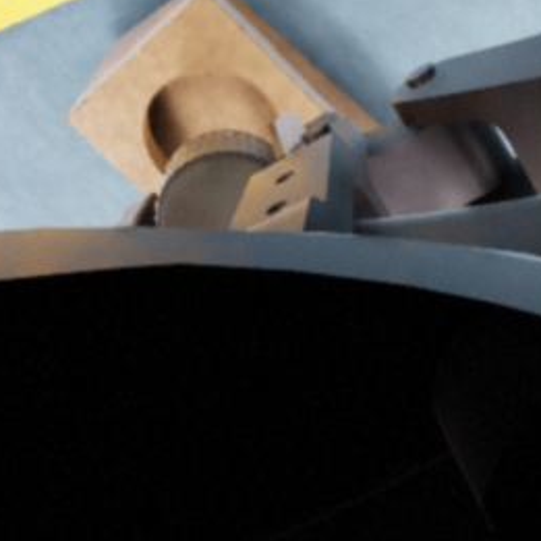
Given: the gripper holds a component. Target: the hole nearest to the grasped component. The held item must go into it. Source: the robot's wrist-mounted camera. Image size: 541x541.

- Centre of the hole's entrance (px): [212, 134]
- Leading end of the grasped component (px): [230, 194]
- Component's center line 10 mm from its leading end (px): [230, 208]
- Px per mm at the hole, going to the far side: 3.6
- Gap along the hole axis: 27.3 mm
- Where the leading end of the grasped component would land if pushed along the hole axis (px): [228, 148]
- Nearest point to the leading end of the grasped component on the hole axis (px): [210, 179]
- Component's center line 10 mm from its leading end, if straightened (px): [230, 215]
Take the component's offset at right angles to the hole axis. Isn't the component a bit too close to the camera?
No
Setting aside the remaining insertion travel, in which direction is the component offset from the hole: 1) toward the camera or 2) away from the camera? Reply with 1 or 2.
2
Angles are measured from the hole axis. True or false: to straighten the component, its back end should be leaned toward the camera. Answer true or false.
false
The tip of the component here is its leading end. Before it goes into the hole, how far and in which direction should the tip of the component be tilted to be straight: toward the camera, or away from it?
9° toward the camera
